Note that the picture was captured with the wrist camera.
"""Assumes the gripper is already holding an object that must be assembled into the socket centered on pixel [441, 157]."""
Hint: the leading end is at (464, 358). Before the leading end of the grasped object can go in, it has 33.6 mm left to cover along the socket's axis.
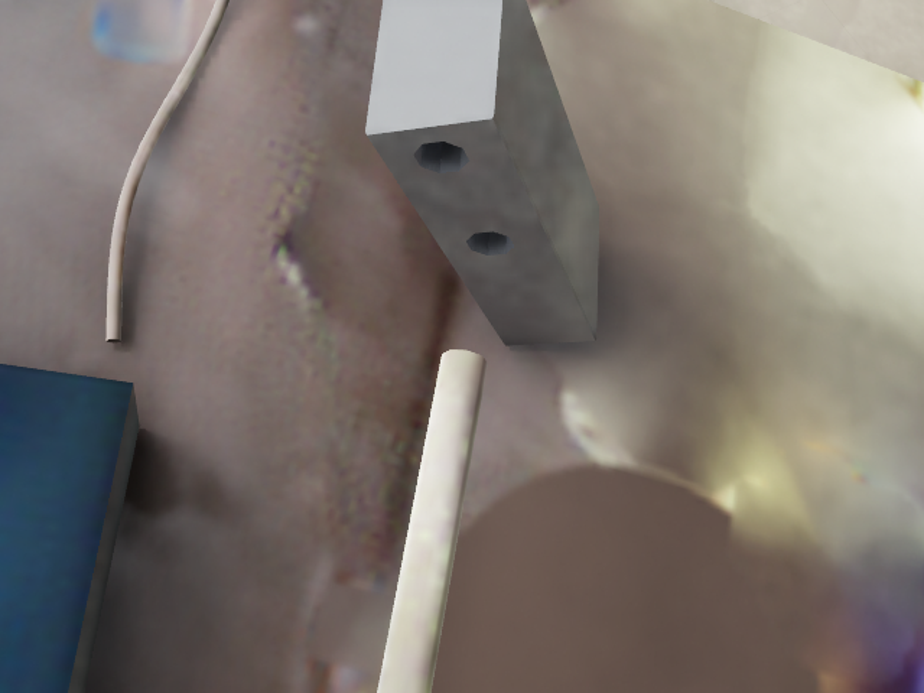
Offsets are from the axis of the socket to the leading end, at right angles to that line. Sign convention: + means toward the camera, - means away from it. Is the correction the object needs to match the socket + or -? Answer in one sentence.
The correction is -.

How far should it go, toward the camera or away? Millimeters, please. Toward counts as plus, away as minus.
-8.2 mm

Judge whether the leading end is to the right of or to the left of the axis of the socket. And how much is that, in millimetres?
5.3 mm right

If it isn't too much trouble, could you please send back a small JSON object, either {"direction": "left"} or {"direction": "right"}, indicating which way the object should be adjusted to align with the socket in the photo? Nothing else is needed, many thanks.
{"direction": "left"}

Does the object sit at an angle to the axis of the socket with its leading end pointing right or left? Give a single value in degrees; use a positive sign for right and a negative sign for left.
5

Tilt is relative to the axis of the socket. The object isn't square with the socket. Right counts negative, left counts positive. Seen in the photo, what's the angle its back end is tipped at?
5°
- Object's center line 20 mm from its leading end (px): (435, 522)
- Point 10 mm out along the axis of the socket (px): (435, 219)
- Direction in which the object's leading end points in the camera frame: [0.17, -0.91, 0.38]
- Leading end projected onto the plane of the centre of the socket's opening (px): (483, 126)
